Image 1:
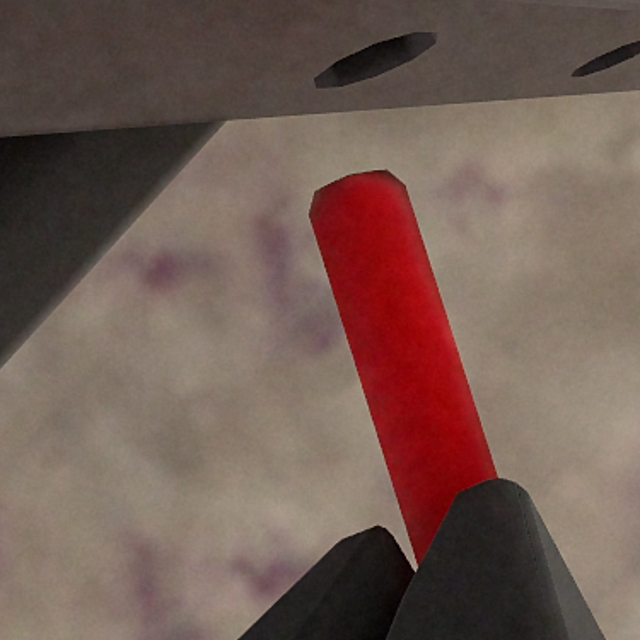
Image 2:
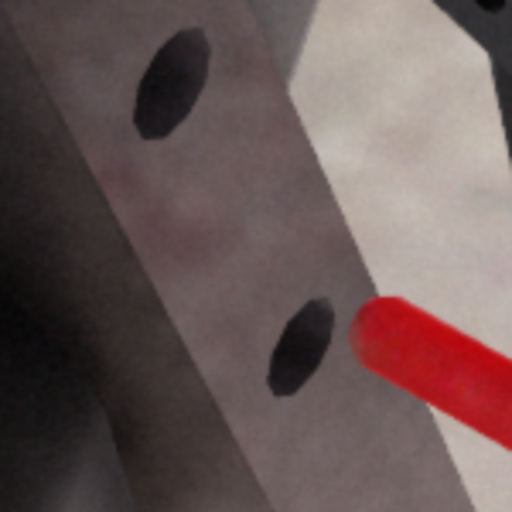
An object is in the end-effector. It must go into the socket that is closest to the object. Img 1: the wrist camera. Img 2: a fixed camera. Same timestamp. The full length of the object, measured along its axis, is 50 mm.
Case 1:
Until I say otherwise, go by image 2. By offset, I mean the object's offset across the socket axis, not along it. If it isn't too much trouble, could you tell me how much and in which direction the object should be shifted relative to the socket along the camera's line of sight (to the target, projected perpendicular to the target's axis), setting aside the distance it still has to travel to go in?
8.9 mm away from the camera
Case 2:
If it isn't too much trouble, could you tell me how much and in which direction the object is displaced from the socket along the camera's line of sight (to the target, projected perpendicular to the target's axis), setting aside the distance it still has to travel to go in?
8.9 mm toward the camera
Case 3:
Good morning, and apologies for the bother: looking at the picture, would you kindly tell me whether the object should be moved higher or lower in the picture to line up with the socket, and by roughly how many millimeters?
Lower, by 4.2 mm
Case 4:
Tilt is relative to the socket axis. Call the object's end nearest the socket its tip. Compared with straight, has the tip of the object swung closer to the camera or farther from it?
farther
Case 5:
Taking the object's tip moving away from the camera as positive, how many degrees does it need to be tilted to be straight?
-3°
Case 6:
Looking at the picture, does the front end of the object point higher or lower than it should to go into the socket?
higher
